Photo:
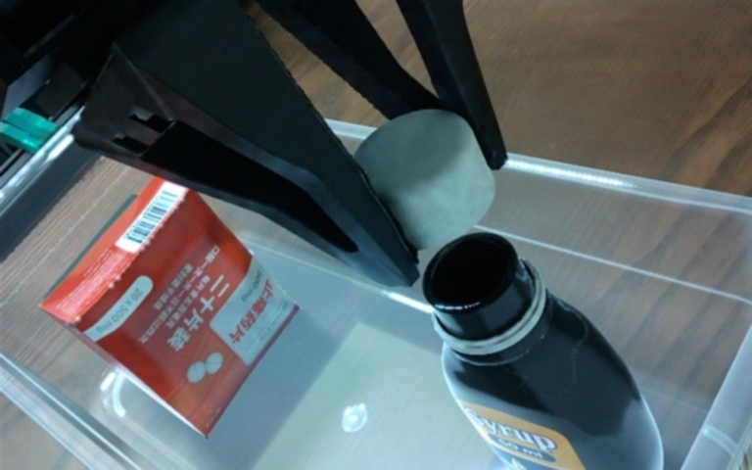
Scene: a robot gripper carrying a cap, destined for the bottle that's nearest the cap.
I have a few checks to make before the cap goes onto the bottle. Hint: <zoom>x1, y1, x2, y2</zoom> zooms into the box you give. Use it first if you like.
<zoom>320, 100, 560, 340</zoom>
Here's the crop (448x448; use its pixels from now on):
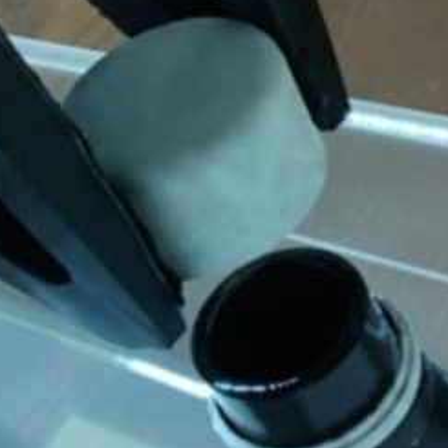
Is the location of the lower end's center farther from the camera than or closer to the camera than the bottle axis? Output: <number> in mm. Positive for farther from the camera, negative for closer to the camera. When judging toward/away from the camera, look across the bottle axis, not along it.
4.3
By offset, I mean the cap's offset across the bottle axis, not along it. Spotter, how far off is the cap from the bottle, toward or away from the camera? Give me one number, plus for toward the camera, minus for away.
-4.3 mm
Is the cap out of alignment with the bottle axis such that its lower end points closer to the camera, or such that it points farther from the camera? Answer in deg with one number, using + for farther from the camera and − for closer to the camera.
-1
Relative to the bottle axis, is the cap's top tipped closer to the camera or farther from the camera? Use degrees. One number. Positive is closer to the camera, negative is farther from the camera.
-1
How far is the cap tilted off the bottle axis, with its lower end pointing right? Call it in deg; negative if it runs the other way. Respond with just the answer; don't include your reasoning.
-4
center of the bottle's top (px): (276, 318)
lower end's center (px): (209, 191)
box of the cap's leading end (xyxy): [96, 107, 326, 283]
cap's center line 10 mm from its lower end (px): (179, 131)
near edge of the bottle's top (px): (314, 381)
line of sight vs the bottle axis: 44 deg
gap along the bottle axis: 20.6 mm
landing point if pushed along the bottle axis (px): (271, 293)
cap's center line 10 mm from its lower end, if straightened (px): (175, 136)
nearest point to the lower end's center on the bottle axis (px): (212, 216)
